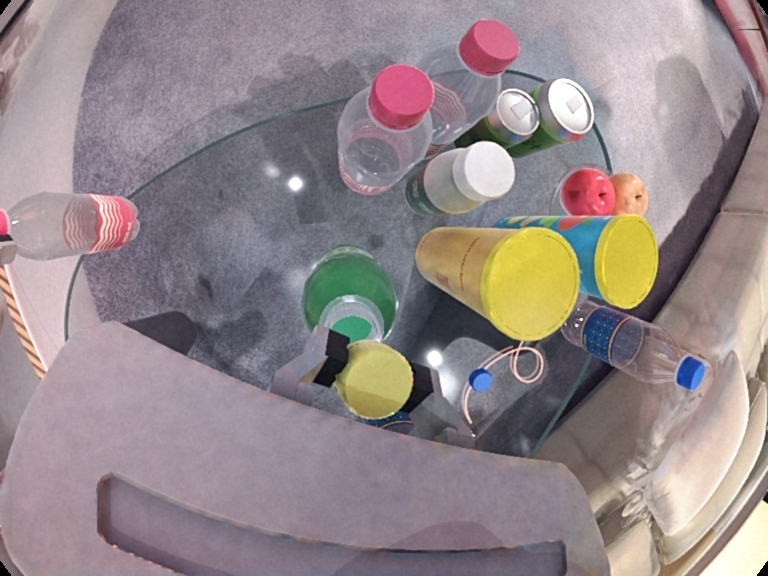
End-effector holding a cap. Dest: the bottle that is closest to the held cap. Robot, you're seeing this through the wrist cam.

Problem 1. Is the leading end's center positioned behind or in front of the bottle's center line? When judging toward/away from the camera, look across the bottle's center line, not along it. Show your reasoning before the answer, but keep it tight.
Leading end at [366, 373], bottle at [352, 339]
Gap along the axis ≈ 6.2 mm
Pushed straight on, it lands at [365, 367]
Its miss has a component of 29.9 px away from the viewer
Scale that way ≈ 2.02 px/mm
Offset = 29.9 / 2.02 = 14.8 mm
=> behind
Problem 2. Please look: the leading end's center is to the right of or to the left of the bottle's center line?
right
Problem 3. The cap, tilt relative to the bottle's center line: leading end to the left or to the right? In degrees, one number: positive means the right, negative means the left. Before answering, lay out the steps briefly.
Leading end at [366, 373]
10 mm back along its center line: [372, 379]
If it were straight, that would be at [368, 383]
The difference has a component of 5.0 px to the right
At about 2.4 px/mm, that's 5.0 / 2.4 = 2.1 mm
Its back end leans asin(2.1 / 10) = 12° that way, so its leading end points to the left
=> -12
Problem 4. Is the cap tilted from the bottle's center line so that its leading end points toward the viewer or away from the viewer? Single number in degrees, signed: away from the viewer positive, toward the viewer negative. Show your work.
Leading end at [366, 373]
10 mm back along its center line: [372, 379]
If it were straight, that would be at [368, 383]
The difference has a component of 3.3 px toward the viewer
At about 2.1 px/mm, that's 3.3 / 2.1 = 1.6 mm
Its back end leans asin(1.6 / 10) = 9° that way, so its leading end points away from the viewer
=> 9
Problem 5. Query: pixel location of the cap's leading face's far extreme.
[372, 405]
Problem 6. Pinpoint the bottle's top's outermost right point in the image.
[380, 335]
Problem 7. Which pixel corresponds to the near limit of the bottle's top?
[348, 312]
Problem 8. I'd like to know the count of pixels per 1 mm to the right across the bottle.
2.2
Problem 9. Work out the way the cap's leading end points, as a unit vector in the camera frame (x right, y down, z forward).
[-0.31, 0.00, 0.95]
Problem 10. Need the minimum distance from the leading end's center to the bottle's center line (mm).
15.4
